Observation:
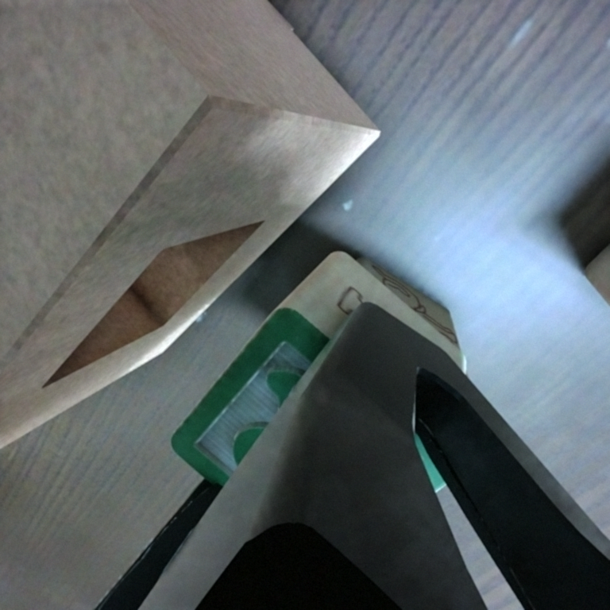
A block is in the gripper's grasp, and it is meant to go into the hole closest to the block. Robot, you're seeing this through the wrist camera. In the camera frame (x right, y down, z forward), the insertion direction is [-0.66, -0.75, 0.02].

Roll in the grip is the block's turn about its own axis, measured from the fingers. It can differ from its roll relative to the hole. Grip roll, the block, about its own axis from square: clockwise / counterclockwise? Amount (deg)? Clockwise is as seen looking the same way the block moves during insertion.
0.6° counterclockwise
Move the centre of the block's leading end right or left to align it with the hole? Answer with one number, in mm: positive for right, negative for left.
-7
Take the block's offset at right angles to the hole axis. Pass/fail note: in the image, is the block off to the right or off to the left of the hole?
Off to the right
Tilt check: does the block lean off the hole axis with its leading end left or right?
Left
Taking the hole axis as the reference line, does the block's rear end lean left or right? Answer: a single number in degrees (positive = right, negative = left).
8.5
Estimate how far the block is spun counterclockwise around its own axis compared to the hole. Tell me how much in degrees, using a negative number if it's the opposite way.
1.1
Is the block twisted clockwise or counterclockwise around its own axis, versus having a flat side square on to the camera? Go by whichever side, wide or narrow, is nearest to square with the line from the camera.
Counterclockwise
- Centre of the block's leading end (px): (257, 336)
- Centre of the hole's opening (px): (163, 297)
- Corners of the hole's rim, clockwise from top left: (162, 249), (266, 219), (163, 325), (38, 390)
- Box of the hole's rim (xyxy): [38, 219, 266, 390]
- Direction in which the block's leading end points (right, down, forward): [-0.76, -0.65, 0.00]
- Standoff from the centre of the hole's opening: 14 mm
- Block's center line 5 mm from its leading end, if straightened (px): (278, 360)
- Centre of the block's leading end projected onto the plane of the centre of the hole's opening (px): (198, 267)
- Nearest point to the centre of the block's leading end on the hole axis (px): (222, 366)
